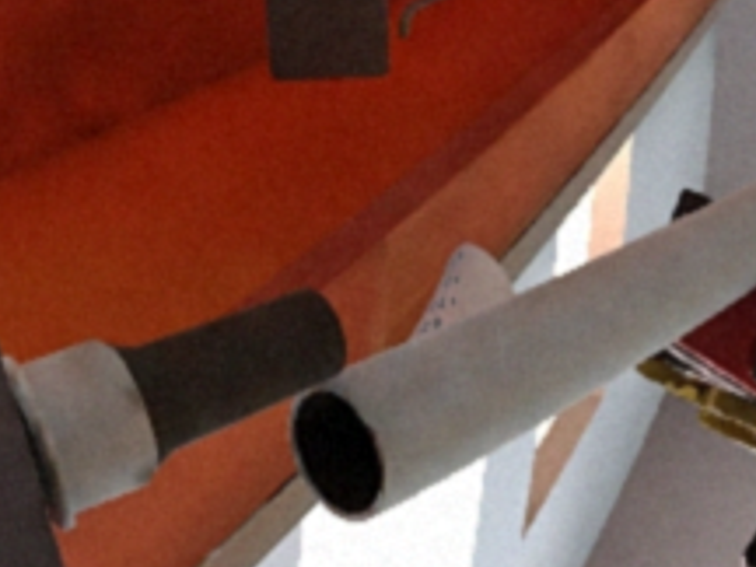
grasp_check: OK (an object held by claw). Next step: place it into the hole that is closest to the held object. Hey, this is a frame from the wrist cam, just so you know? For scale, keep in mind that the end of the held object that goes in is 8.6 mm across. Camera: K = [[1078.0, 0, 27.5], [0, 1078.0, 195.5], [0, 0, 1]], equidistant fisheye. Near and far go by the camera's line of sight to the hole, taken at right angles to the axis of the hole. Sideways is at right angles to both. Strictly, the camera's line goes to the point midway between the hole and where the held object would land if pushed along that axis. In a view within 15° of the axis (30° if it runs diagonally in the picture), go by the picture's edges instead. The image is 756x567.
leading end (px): (325, 329)
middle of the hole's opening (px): (335, 453)
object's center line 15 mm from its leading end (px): (169, 392)
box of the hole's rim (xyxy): [293, 391, 380, 514]
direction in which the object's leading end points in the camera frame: [0.93, -0.31, 0.19]
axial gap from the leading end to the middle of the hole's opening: 5 mm
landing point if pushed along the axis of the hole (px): (365, 313)

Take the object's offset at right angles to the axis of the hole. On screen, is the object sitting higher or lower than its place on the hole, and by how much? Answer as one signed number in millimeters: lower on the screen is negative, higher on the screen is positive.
+11 mm

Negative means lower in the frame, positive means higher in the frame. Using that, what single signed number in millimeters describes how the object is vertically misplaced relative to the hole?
+11 mm

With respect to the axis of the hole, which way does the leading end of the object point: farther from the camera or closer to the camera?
closer

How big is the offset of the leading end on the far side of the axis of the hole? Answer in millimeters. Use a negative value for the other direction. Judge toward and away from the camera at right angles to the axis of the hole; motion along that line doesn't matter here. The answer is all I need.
-13

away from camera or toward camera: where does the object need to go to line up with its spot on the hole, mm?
away from camera, 13 mm
